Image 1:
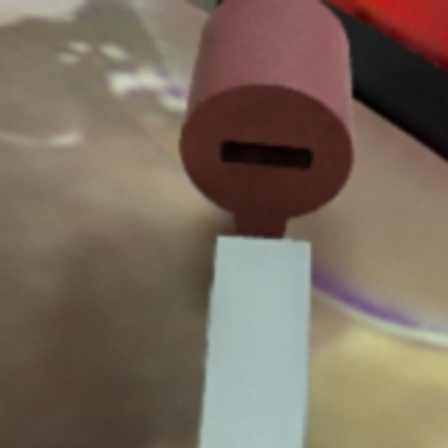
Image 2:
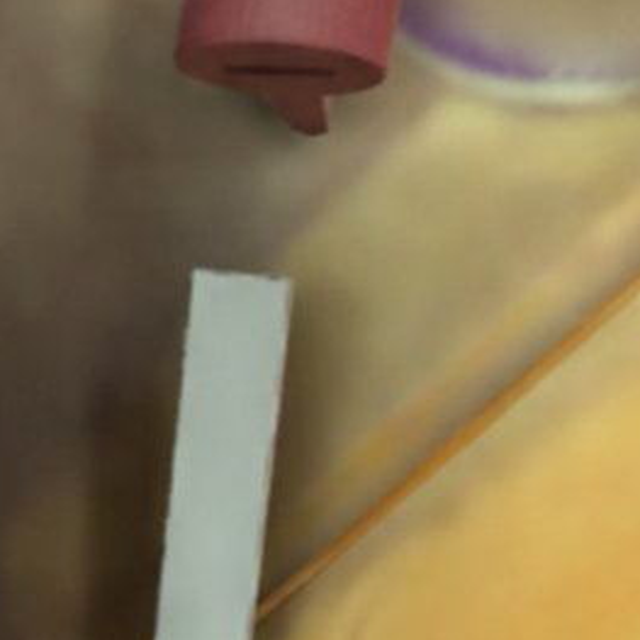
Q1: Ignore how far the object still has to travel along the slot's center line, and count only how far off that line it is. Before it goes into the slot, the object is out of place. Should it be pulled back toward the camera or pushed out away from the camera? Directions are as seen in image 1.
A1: Pushed out
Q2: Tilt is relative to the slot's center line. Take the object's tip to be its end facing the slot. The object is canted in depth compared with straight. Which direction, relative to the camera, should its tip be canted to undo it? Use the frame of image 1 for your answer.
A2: Away from the camera
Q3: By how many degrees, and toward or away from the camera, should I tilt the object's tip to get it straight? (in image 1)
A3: 9 degrees, away from the camera.
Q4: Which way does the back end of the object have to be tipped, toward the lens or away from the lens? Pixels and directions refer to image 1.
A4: Toward the lens
